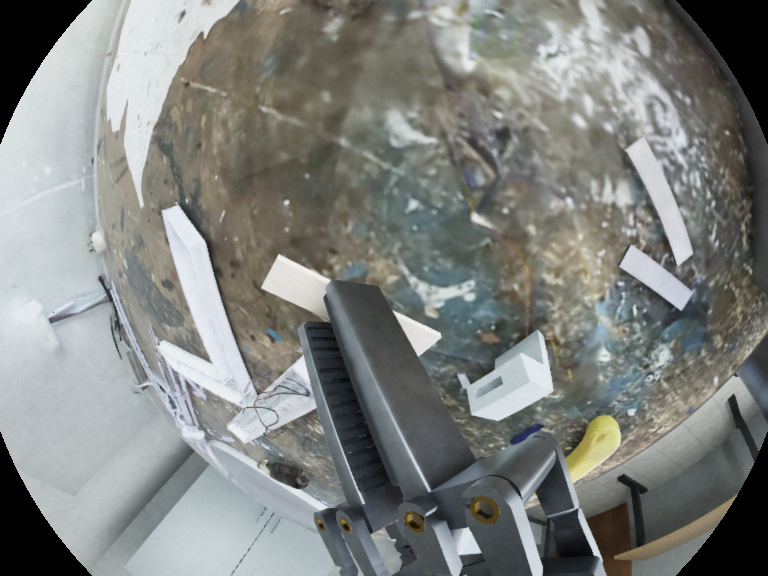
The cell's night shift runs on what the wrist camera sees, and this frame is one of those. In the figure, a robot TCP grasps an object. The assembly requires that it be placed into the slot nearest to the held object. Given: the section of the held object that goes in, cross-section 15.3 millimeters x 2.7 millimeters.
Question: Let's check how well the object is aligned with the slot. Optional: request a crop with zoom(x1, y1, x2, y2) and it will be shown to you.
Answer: zoom(370, 300, 520, 450)
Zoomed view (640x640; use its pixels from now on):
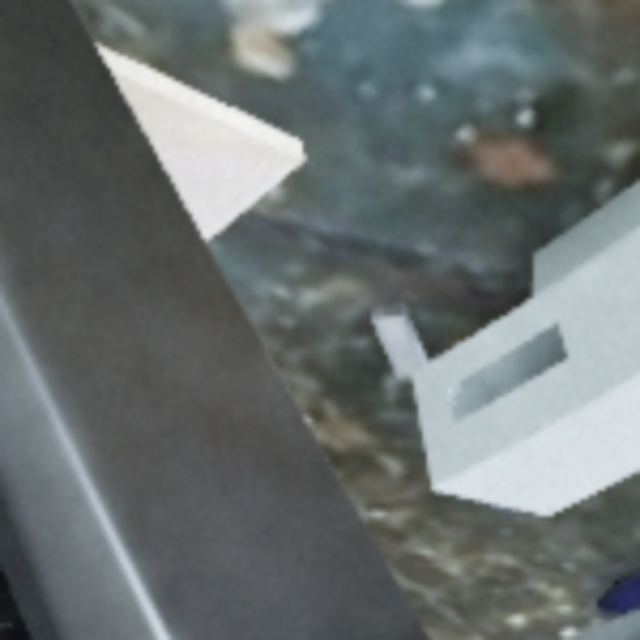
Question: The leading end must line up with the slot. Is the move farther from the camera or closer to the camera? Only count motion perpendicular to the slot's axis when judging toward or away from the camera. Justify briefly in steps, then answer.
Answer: Leading end at (254, 192), slot at (505, 374)
Gap along the axis ≈ 39.7 mm
Pushed straight in, it lands at (493, 294)
Its miss has a component of 42.1 px farther from the camera
Scale that way ≈ 6.03 px/mm
Offset = 42.1 / 6.03 = 7.0 mm
Answer: Closer
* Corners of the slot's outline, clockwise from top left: (447, 388), (558, 321), (568, 357), (454, 423)
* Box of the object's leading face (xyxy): [207, 140, 304, 241]
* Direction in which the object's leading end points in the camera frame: [0.83, 0.43, 0.36]
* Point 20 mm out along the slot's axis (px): (393, 334)
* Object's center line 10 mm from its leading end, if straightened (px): (179, 159)
